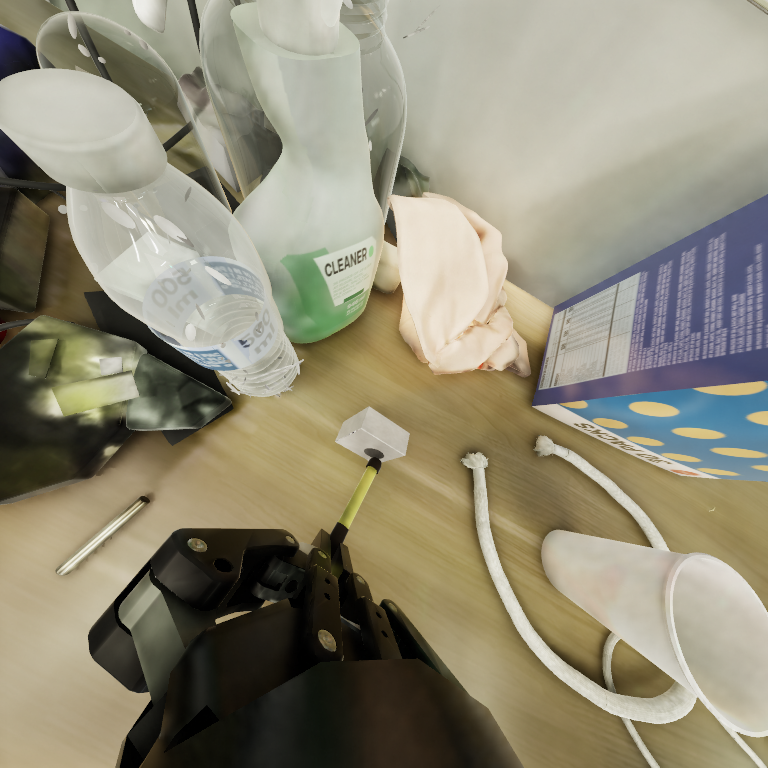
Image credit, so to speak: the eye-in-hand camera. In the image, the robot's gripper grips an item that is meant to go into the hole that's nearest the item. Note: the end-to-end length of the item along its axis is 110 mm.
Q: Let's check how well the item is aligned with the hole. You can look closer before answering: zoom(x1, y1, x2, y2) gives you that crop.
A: zoom(340, 430, 440, 530)
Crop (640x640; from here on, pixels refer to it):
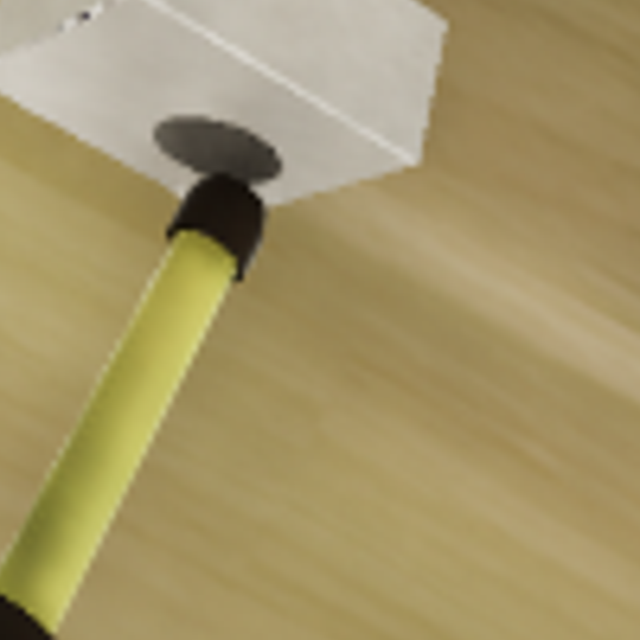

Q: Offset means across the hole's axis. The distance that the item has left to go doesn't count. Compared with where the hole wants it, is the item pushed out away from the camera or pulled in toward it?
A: Pushed out

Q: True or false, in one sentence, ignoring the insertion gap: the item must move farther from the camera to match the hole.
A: False, it must not move farther from the camera.

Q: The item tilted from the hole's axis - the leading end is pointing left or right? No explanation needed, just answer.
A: right

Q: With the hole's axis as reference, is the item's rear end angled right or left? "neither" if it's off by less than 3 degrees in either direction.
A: left

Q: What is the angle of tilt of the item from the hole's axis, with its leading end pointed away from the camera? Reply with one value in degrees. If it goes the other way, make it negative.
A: 4.1

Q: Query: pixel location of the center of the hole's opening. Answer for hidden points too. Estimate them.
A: [217, 150]

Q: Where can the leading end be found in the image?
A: [235, 197]

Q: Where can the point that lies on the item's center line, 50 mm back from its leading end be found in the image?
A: [10, 560]

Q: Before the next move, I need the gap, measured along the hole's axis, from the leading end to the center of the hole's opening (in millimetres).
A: 3 mm

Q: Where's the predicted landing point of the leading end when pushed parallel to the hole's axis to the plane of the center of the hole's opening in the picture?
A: [241, 173]
